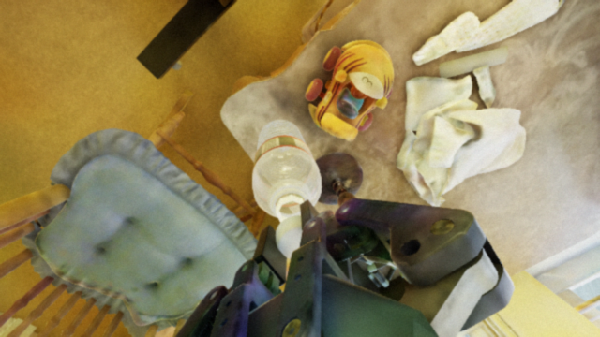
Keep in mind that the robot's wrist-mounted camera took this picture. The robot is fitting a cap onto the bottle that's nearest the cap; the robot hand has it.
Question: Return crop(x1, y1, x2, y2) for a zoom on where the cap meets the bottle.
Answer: crop(240, 170, 340, 270)
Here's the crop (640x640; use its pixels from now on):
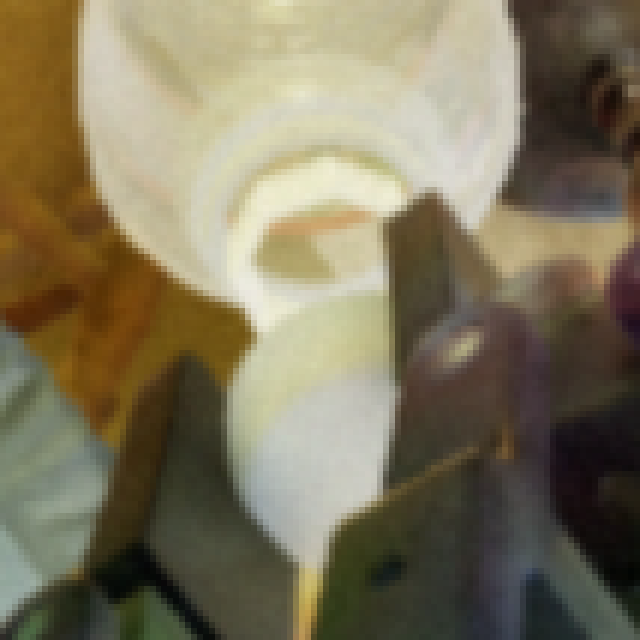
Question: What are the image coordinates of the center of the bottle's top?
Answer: (330, 274)
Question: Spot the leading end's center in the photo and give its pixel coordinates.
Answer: (360, 404)
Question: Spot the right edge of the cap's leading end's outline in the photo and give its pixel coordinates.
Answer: (492, 379)
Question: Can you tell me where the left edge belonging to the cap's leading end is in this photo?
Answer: (227, 429)
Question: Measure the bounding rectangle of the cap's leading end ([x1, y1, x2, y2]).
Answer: [226, 290, 492, 511]
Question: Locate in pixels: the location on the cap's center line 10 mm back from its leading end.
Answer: (372, 469)
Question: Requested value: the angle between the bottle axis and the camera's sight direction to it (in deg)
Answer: 34
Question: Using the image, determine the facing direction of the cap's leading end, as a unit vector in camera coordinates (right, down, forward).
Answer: [-0.13, -0.39, 0.91]
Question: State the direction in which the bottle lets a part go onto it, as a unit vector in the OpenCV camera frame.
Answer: [-0.12, -0.40, 0.91]
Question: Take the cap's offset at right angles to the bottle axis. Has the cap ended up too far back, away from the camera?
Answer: Yes
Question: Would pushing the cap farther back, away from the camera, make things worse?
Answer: Yes
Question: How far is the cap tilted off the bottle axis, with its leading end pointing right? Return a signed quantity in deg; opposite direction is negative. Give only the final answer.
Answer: -1
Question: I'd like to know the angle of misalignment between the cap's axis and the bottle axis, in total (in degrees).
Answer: 1
